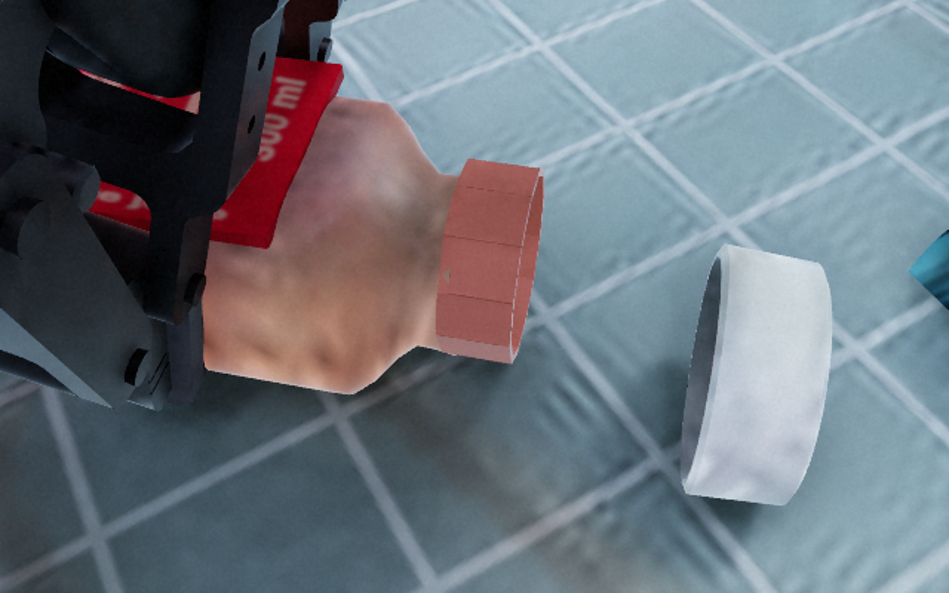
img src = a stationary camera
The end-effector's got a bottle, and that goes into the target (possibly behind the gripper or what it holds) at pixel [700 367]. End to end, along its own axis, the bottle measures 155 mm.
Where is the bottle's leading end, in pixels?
(529, 265)
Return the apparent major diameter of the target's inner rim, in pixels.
225
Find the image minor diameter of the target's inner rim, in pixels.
23
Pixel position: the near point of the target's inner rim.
(712, 375)
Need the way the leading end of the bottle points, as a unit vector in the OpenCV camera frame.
[0.98, 0.16, -0.15]
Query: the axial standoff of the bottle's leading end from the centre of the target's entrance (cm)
3.20
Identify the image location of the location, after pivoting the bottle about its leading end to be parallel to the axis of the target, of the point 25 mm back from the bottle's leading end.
(397, 246)
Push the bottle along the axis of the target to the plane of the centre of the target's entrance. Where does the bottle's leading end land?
(707, 292)
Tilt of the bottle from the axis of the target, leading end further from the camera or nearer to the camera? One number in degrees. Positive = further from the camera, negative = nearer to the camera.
1
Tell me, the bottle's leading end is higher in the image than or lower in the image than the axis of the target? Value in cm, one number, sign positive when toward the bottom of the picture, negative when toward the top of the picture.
-1.31
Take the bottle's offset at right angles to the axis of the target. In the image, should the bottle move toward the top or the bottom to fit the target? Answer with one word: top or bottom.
bottom
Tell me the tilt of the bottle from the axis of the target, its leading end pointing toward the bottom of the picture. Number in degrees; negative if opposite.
0
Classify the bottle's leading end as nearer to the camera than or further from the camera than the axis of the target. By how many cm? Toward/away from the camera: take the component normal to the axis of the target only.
Hard to tell from this view: probably between 0.10 cm further and 1.10 cm further. A closer look or another angle would help.
